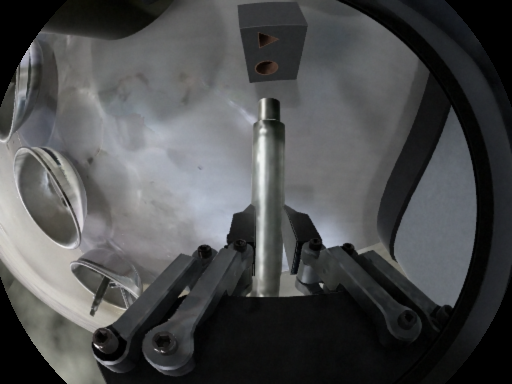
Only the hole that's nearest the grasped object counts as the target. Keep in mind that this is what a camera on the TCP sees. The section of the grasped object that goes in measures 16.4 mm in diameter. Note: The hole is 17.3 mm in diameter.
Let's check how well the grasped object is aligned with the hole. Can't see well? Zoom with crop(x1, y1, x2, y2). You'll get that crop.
crop(180, 30, 350, 200)
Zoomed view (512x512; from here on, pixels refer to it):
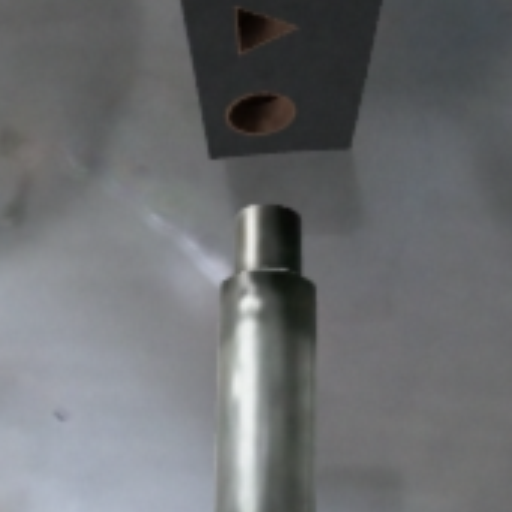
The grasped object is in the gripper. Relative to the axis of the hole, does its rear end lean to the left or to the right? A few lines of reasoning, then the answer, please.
Leading end at (268, 220)
50 mm back along its center line: (266, 416)
If it were straight, that would be at (292, 415)
The difference has a component of 25.9 px to the left
At about 4.39 px/mm, that's 25.9 / 4.39 = 5.9 mm
Its rear end leans asin(5.9 / 50) = 7° that way, so its leading end points to the right
Answer: left
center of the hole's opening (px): (260, 114)
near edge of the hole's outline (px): (257, 94)
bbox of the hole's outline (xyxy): [228, 94, 292, 133]
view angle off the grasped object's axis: 61 deg
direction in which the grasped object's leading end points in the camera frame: [0.02, -1.00, 0.03]
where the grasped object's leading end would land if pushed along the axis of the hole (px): (252, 115)
